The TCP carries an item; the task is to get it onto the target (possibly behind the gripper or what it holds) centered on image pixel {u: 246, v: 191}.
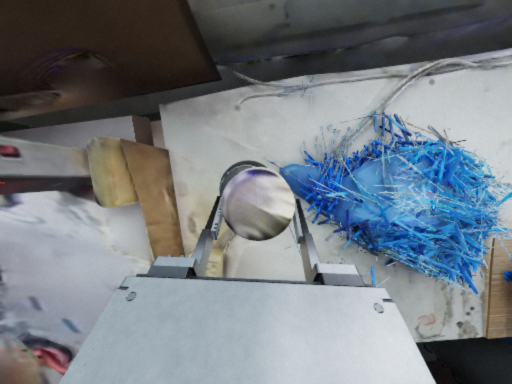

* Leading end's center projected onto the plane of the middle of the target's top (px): [258, 198]
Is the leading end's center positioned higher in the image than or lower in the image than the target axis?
Lower
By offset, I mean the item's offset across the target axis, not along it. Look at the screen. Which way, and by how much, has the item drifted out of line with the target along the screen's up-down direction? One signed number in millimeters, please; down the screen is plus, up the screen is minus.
+8 mm
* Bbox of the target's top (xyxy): [219, 165, 272, 217]
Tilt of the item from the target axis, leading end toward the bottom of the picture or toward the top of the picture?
Up
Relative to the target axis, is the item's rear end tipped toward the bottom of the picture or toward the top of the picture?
Down
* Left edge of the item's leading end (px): [226, 199]
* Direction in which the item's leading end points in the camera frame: [0.05, -0.22, 0.97]
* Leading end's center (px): [258, 199]
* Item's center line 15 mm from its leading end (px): [257, 203]
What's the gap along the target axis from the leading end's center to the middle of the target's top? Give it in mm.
Hard to tell when looking along the axis: roughly 3 to 24 mm. A look from the side would help.
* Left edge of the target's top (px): [219, 191]
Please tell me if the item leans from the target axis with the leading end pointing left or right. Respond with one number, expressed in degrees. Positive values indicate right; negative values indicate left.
1
